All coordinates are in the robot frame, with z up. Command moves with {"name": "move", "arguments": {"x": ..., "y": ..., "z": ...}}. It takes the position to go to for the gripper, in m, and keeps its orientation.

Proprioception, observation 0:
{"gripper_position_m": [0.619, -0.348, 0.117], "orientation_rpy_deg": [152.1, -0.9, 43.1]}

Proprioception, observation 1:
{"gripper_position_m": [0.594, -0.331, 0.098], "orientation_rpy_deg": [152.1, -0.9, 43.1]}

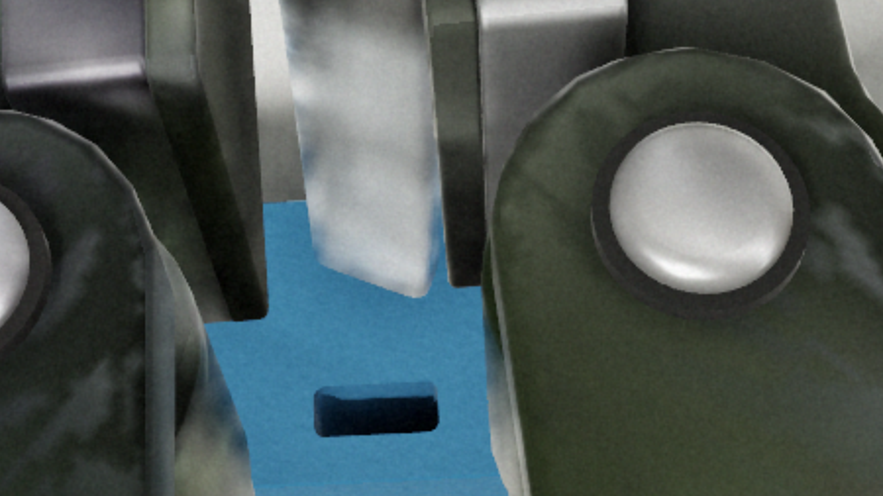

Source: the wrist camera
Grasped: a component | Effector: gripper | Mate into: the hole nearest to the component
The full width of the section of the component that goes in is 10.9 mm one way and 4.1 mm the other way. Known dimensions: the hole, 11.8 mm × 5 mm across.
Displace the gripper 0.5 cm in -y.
{"name": "move", "arguments": {"x": 0.594, "y": -0.336, "z": 0.098}}
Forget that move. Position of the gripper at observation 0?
[0.619, -0.348, 0.117]
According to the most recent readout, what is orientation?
[152.1, -0.9, 43.1]
